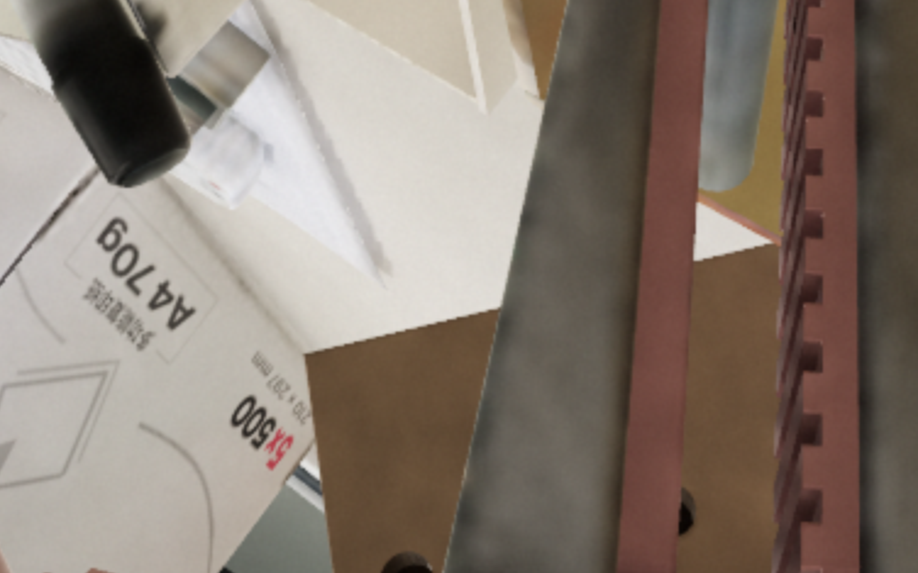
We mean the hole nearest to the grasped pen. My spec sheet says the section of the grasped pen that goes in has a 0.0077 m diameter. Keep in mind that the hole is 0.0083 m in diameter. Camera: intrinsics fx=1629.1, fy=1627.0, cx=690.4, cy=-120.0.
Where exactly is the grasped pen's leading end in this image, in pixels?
(714, 162)
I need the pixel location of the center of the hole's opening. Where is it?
(670, 510)
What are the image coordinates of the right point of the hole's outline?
(696, 510)
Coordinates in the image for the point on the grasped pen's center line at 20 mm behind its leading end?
(727, 53)
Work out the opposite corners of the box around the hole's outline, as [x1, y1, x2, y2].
[644, 483, 696, 537]
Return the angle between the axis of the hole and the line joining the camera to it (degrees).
11°
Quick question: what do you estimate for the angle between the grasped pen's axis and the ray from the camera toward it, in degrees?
30°
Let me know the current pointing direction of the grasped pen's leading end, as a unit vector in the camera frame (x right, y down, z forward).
[-0.05, 0.63, 0.77]
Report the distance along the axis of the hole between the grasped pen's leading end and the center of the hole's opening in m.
Unclear from nearly end-on: roughly 0.1220 to 0.1510 m. A look from the side would help.
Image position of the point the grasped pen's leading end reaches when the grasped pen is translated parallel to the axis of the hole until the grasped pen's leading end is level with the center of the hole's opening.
(675, 453)
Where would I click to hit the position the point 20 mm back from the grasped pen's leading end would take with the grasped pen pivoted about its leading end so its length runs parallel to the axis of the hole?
(725, 77)
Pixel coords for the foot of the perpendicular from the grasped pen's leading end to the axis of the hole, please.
(707, 248)
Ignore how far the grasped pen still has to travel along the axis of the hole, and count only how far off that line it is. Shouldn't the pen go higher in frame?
No
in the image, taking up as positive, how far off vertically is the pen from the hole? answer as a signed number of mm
+9.0 mm
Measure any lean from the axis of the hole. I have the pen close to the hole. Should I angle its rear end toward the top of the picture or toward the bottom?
Bottom
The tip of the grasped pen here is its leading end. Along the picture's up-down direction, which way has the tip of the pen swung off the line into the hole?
Downward
